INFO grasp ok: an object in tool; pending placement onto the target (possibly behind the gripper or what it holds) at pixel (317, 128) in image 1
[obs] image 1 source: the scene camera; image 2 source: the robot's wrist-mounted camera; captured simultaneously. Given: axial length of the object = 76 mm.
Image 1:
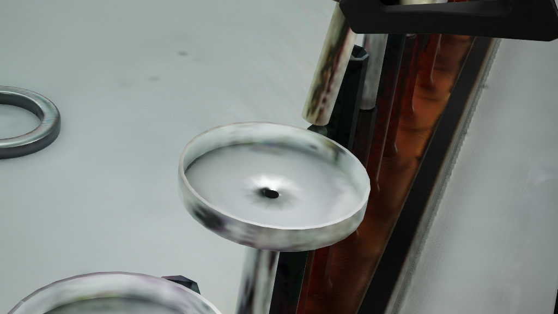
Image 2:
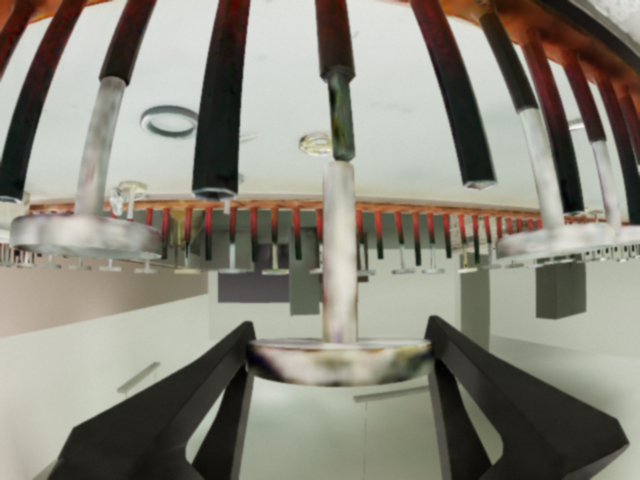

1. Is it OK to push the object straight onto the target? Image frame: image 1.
No. Swing the object's rear end 8° to the left, pivoting on its leading end. Shift the object 1.7 mm to the right and 2.5 mm nearer to the camera. Then slide it straight on.

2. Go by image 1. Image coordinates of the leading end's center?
(315, 118)

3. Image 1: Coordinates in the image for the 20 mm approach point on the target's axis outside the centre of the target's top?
(323, 87)

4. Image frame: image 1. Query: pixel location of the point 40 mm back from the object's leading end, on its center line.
(341, 37)

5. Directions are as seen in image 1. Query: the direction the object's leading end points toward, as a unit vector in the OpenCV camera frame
[-0.25, 0.83, 0.50]

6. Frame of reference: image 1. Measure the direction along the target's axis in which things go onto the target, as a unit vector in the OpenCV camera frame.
[-0.12, 0.85, 0.51]

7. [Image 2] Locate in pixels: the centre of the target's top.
(344, 158)

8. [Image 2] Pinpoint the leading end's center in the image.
(338, 168)

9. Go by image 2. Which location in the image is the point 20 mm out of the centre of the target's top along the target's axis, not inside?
(346, 207)

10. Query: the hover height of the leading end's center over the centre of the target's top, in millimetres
3.4 mm

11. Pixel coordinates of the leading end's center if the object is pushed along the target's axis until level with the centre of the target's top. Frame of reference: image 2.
(338, 160)

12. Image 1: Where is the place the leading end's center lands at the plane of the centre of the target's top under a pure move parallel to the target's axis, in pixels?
(314, 124)

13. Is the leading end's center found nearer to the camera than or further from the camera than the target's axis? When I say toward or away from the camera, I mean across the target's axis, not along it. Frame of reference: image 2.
Further

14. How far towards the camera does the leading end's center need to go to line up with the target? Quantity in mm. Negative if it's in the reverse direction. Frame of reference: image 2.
1.6

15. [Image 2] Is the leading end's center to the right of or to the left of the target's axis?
Left

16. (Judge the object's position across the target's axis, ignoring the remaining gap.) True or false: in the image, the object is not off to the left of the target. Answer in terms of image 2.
False
